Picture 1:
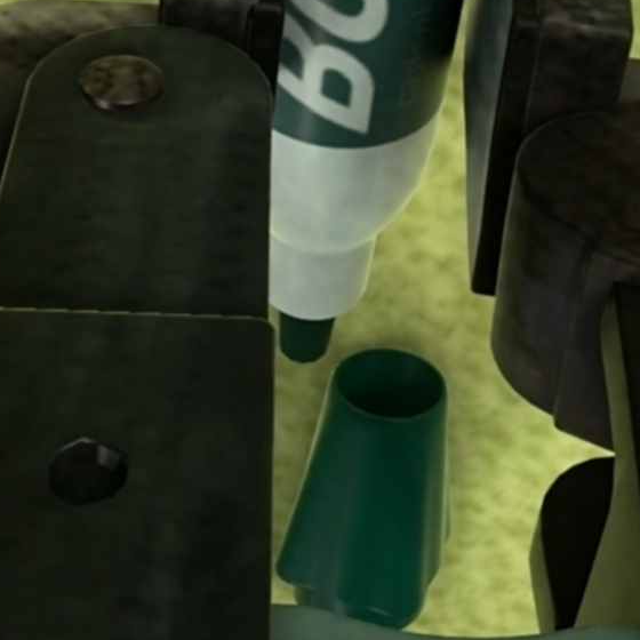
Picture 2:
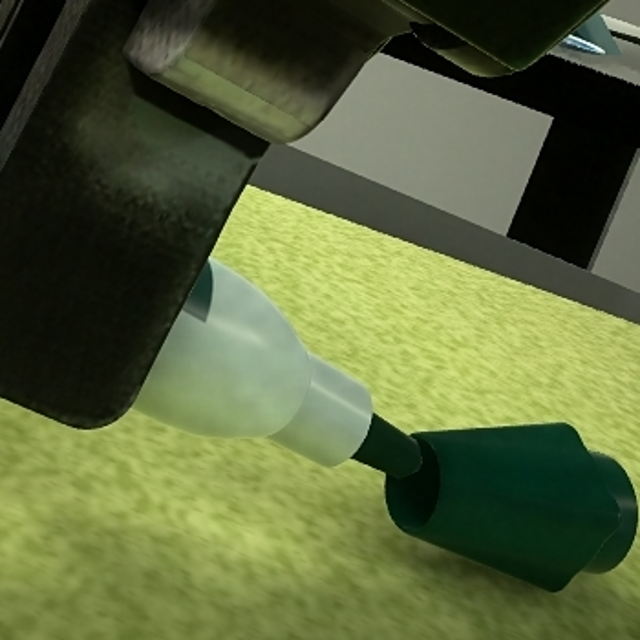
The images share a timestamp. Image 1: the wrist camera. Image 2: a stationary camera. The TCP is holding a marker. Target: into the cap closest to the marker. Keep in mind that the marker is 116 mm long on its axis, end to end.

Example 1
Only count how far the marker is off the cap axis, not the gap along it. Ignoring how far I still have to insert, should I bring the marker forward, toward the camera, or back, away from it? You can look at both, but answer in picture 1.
I should bring it back.
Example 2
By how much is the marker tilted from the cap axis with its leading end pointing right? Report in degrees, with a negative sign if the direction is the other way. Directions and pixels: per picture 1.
-1.0
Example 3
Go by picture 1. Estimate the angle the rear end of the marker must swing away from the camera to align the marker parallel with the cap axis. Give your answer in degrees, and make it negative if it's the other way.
16.3
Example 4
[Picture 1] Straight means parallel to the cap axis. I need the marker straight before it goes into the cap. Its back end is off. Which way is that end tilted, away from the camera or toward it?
Toward the camera.
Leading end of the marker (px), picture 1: [302, 355]
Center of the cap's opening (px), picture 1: [389, 383]
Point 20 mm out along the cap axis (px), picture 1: [414, 219]
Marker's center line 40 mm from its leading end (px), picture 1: [341, 47]
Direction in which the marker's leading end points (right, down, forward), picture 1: [-0.15, 0.74, 0.66]
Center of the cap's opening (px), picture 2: [412, 482]
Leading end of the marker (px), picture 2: [416, 464]
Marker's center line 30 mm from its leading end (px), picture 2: [213, 355]
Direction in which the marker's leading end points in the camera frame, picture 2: [0.79, 0.48, 0.38]
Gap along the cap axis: 0.80 cm
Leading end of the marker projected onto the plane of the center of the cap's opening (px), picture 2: [474, 474]
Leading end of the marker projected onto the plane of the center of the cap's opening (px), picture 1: [294, 421]
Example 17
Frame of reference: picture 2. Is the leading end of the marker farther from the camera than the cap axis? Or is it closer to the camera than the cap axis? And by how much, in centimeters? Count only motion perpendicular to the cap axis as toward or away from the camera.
Closer, 1.18 cm
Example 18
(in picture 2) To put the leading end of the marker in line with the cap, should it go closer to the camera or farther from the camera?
Farther
